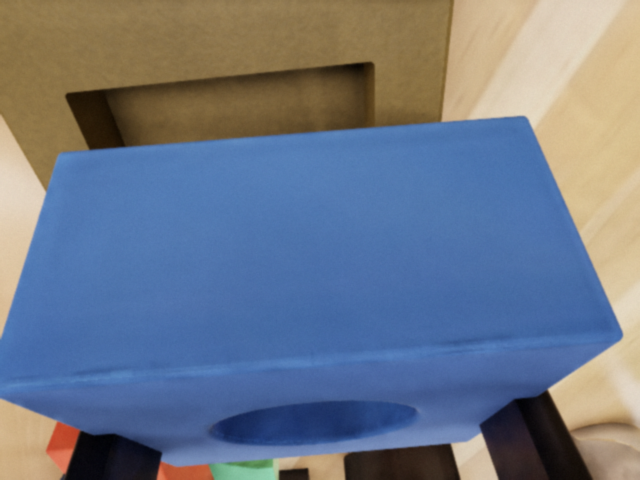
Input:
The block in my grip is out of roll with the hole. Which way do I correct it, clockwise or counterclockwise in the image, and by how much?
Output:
Counterclockwise, by 2°.

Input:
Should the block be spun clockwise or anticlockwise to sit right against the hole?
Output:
anticlockwise

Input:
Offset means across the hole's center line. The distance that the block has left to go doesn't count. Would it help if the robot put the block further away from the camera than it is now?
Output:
Yes

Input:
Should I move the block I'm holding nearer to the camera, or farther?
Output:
I should move it farther.

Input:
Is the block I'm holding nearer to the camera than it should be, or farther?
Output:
It's nearer than it should be.

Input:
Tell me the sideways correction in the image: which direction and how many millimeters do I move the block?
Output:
Left, 15.6 mm

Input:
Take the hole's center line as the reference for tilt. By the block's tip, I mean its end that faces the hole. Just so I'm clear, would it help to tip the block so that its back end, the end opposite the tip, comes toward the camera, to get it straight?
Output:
Yes

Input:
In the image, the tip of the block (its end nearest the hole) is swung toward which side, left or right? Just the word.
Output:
left

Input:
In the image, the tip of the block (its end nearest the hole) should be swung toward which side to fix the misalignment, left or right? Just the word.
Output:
right

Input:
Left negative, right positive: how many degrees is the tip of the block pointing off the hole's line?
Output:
-3°
